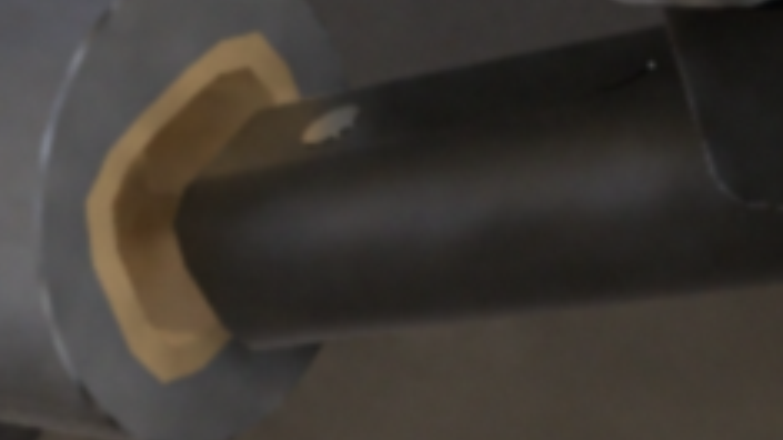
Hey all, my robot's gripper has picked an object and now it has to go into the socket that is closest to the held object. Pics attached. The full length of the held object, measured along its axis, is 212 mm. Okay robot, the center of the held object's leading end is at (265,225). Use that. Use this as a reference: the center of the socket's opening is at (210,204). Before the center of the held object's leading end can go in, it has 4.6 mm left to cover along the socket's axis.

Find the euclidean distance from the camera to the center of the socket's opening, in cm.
36.1 cm

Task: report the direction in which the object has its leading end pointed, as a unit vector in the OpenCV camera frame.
[-0.66, 0.06, 0.75]

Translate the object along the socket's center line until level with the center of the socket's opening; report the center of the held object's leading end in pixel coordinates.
(232,221)

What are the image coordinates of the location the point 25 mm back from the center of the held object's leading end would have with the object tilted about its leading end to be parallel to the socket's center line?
(451,247)

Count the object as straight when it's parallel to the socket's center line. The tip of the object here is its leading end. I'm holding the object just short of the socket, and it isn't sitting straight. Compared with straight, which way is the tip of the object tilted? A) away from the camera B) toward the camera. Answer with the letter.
A

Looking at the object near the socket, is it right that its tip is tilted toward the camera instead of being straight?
No

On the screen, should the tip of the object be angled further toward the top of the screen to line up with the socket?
Yes

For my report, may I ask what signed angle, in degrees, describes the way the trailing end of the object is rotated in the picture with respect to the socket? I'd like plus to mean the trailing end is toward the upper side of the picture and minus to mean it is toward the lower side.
+11°

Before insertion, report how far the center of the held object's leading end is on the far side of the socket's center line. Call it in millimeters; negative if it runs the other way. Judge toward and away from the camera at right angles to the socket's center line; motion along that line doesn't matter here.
3.9

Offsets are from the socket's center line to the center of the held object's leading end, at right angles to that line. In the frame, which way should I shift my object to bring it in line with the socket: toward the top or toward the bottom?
top

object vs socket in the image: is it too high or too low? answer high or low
low
